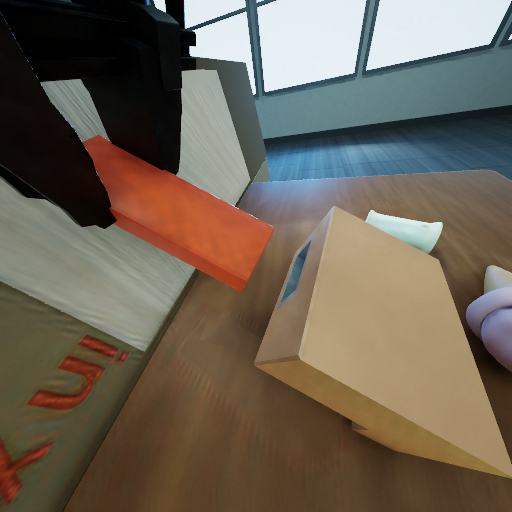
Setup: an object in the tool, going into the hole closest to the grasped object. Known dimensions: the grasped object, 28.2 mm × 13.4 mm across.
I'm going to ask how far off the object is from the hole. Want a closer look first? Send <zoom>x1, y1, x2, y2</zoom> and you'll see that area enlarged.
<zoom>10, 140, 310, 440</zoom>
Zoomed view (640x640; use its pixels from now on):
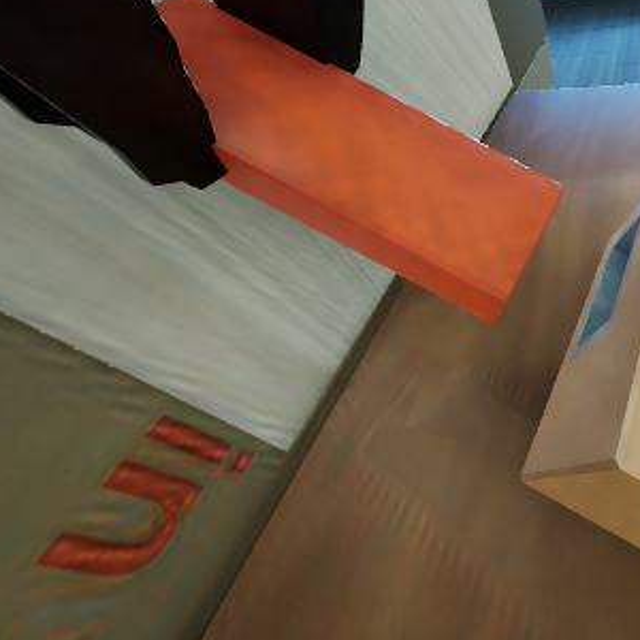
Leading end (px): x=530, y=254
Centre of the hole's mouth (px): x=611, y=276
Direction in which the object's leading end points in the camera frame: [0.88, 0.47, -0.01]
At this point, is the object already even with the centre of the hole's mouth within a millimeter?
No
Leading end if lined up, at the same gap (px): x=539, y=238
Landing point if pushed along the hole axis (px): x=609, y=297
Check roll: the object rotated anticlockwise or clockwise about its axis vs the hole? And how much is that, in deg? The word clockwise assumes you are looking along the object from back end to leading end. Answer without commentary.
7 deg clockwise
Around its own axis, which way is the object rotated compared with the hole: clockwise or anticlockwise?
Clockwise
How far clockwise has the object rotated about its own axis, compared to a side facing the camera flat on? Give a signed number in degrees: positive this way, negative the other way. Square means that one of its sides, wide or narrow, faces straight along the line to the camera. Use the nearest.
-30
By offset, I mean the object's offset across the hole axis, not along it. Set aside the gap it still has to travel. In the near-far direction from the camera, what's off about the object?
It's too near the camera.
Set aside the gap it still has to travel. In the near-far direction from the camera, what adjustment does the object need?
Move it farther from the camera.
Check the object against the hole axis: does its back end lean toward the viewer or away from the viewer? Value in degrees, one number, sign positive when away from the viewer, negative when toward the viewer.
-1
